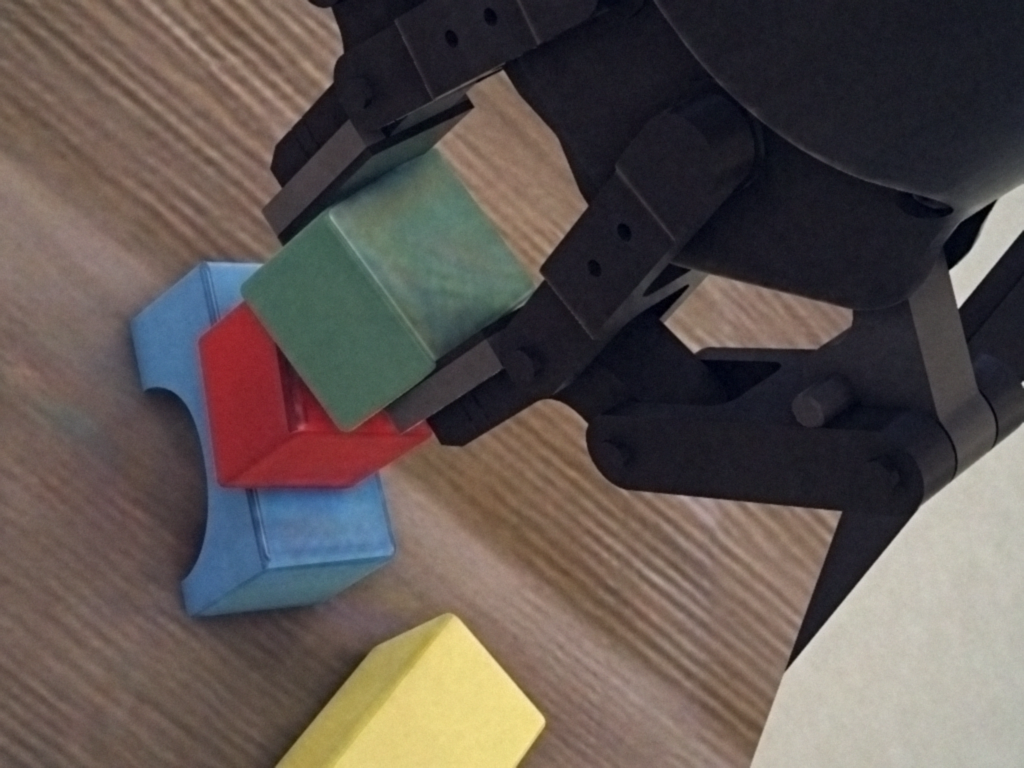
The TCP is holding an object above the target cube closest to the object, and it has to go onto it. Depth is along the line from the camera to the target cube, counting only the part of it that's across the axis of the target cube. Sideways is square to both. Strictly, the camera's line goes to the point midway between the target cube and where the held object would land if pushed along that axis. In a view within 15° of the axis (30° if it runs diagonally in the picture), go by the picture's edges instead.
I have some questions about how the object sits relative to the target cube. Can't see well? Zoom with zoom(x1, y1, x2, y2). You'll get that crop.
zoom(110, 50, 560, 500)
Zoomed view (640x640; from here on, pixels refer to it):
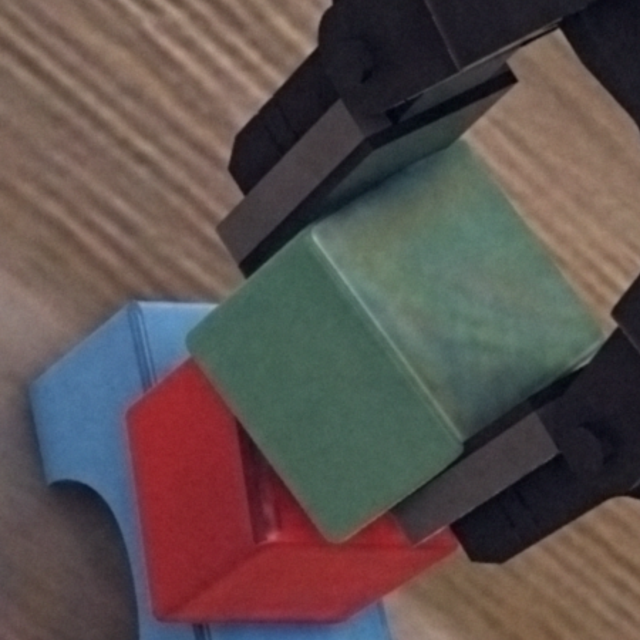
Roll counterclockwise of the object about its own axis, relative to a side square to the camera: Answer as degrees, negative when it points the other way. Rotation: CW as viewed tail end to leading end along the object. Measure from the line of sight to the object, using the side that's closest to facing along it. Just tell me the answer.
-2
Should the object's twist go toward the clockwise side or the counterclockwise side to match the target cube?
clockwise
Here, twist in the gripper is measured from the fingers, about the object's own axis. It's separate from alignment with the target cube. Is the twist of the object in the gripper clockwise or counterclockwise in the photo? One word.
counterclockwise
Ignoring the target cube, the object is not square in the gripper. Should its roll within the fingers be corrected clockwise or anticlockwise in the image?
Clockwise
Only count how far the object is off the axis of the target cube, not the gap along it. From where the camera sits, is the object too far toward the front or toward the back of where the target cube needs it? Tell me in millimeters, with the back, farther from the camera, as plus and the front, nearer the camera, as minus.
-4.6 mm
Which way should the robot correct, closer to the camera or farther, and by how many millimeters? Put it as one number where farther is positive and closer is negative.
+4.6 mm
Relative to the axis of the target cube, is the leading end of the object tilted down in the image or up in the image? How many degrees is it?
down, 1 deg
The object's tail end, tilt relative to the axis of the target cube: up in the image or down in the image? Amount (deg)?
up, 1 deg
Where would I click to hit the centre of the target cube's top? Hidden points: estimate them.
(353, 432)
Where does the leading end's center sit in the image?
(330, 391)
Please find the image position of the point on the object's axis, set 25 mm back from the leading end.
(444, 303)
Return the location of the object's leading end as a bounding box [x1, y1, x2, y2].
[173, 238, 478, 552]
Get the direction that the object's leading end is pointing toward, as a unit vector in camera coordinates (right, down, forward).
[-0.58, 0.38, 0.72]
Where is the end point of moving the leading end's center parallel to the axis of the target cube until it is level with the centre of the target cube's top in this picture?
(302, 411)
